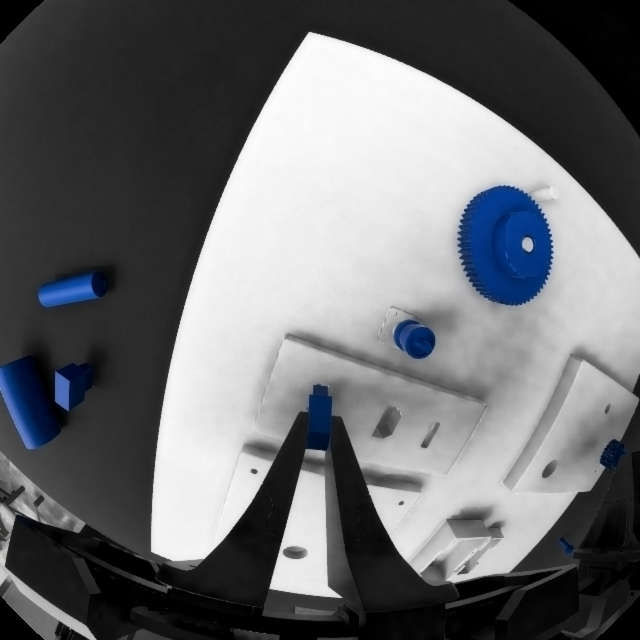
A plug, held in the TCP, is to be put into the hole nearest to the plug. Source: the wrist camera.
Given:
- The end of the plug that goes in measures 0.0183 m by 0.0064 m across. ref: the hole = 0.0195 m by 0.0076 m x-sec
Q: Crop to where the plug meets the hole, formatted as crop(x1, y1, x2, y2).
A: crop(260, 350, 390, 480)
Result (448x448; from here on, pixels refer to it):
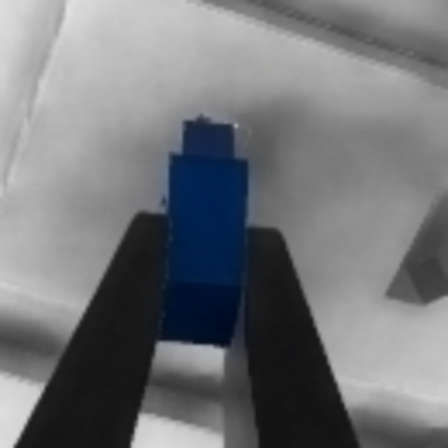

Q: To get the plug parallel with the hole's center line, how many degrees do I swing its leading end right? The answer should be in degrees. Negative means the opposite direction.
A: -4

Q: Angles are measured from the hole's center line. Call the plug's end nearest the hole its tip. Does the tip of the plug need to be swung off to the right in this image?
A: No.

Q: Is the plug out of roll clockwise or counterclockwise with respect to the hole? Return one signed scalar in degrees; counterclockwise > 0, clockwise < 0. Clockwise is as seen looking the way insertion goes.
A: 15

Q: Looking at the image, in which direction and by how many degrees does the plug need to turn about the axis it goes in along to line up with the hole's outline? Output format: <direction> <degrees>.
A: clockwise 15

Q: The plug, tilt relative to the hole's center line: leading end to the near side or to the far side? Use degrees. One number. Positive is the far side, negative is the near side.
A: -9

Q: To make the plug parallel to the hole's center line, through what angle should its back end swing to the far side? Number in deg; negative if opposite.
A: -9

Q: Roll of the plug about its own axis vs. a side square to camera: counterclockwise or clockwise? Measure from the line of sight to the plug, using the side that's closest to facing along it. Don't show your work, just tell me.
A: Clockwise

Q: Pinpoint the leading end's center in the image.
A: (201,179)

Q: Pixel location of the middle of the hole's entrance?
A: (199,184)

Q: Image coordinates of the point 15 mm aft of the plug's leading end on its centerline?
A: (199,251)

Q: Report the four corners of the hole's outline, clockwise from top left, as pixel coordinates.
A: (198,113), (252,131), (199,250), (148,234)

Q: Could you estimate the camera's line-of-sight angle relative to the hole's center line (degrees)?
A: 27°

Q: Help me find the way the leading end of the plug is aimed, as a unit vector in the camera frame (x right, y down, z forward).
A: [0.01, -0.34, 0.94]

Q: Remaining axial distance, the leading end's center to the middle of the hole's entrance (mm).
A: 2 mm

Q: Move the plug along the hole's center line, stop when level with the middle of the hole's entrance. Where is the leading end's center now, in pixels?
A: (200,171)
